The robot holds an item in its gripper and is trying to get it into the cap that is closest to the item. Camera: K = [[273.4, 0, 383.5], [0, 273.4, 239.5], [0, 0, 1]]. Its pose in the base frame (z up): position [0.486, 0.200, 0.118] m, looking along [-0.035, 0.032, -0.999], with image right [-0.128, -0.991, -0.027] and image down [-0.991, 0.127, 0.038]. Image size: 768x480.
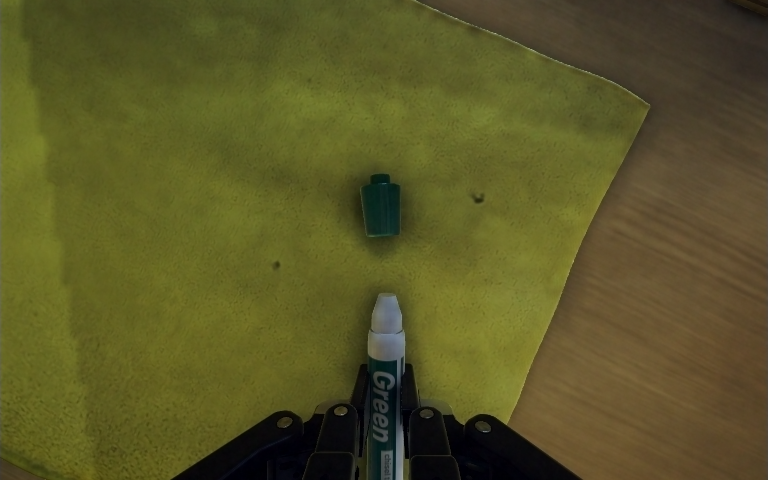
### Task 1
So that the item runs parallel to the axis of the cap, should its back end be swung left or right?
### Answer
Right
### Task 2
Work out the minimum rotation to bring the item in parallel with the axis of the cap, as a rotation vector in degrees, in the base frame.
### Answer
[0, 0, 4]
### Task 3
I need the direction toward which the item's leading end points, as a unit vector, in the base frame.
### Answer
[0.99, -0.14, 0.01]
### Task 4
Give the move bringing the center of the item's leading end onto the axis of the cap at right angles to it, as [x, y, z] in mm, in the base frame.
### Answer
[0.0, -0.1, 0.0]
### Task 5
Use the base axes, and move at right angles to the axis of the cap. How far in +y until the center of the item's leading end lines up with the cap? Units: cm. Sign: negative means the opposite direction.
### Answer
0.0
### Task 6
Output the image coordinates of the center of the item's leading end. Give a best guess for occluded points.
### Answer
x=387, y=294
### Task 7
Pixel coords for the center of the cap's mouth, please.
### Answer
x=383, y=235
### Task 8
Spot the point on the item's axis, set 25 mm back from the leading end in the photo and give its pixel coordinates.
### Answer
x=386, y=346
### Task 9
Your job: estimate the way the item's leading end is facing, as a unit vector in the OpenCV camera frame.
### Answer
[0.01, -1.00, -0.05]
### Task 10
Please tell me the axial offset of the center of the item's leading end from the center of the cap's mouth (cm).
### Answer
2.8 cm
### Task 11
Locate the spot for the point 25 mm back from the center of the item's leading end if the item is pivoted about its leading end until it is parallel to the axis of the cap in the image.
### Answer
x=390, y=346
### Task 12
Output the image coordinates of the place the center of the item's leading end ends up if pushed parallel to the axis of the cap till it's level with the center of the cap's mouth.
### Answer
x=383, y=235
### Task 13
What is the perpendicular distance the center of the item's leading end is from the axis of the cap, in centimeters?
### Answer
0.0 cm
